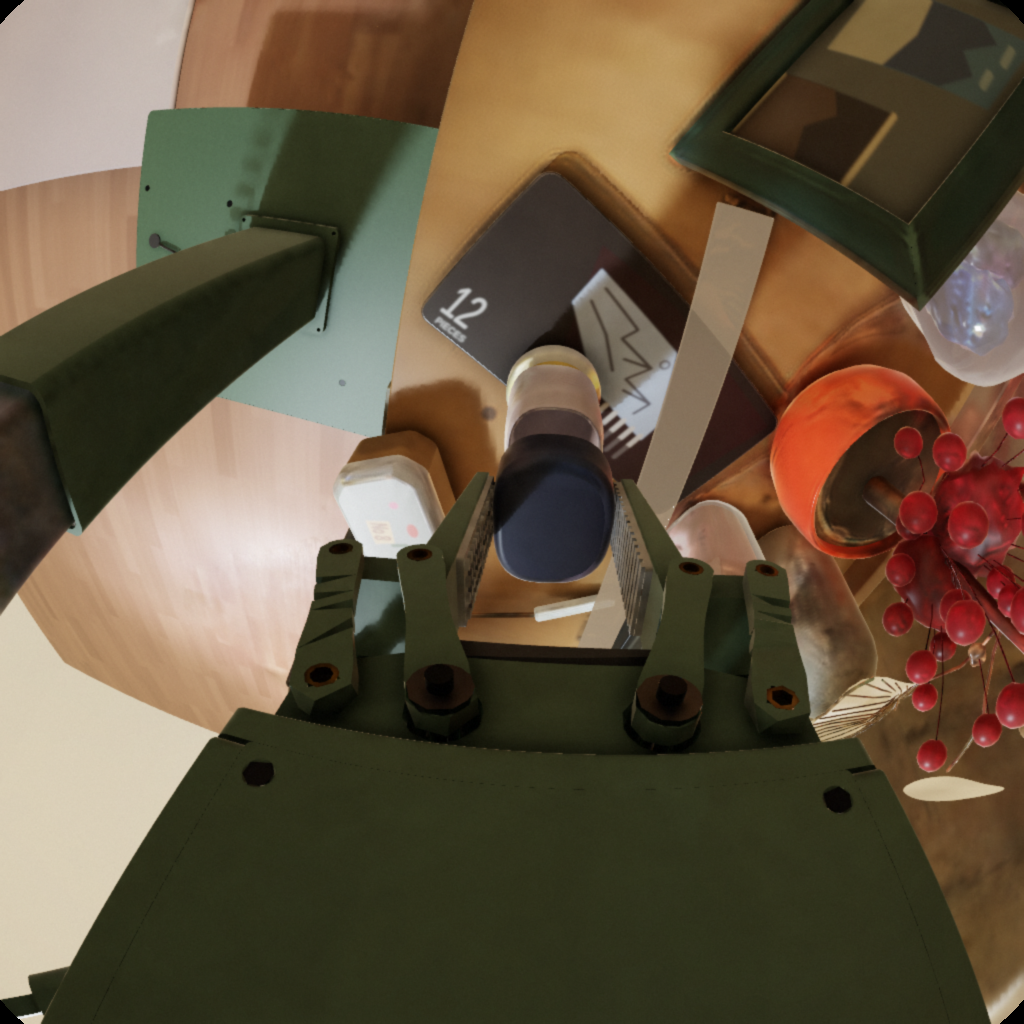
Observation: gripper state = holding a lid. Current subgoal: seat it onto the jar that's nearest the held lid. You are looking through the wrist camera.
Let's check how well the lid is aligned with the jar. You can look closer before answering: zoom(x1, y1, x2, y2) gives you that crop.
zoom(440, 330, 680, 570)
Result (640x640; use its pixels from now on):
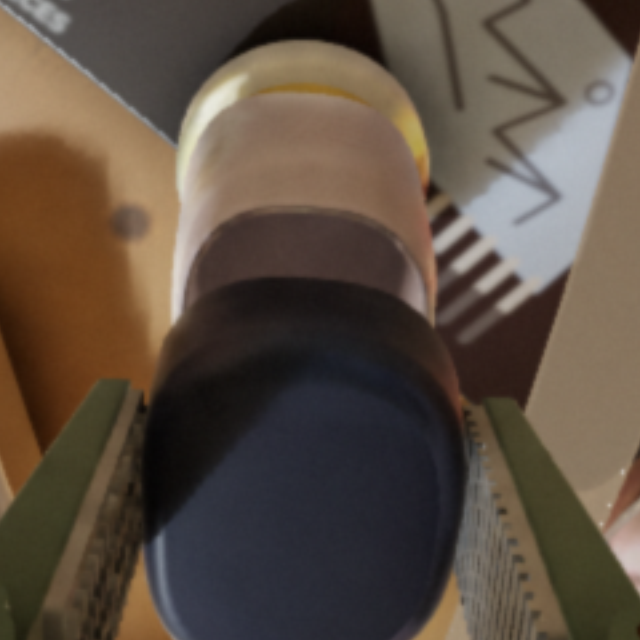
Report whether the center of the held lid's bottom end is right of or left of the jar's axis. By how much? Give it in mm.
0 mm
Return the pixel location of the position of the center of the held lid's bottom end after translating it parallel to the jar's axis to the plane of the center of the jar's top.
(302, 381)
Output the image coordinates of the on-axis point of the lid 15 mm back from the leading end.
(303, 524)
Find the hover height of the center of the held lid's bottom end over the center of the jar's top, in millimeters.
20 mm
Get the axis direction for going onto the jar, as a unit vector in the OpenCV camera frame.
[0.06, -0.62, 0.78]
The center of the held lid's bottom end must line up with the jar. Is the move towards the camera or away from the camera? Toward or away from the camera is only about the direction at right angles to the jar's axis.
Towards
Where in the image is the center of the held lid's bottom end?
(303, 457)
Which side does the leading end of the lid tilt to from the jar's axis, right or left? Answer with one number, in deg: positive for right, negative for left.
0
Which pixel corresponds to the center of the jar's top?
(304, 358)
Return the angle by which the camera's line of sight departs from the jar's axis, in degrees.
33°
